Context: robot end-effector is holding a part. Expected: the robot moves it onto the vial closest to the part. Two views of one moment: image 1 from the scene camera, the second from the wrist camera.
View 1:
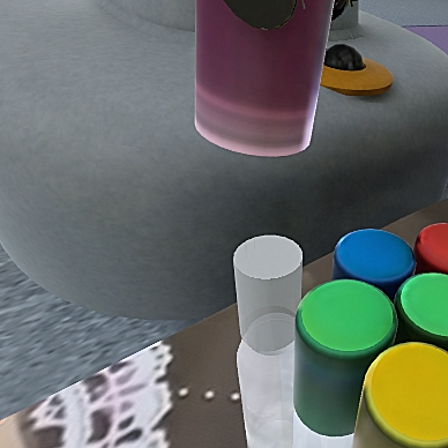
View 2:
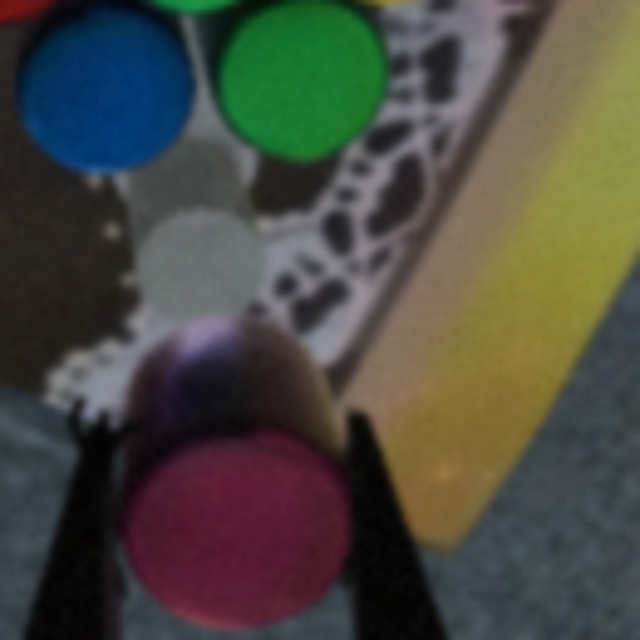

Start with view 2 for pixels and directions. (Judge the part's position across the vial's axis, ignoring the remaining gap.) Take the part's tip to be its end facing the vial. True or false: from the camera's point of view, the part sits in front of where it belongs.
False
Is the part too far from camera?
Yes
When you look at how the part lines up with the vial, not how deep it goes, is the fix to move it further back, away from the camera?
No
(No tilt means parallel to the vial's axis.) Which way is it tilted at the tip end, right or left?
right
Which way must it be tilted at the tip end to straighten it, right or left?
left
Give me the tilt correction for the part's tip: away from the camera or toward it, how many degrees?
Toward the camera, 6°
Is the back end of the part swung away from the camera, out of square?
No
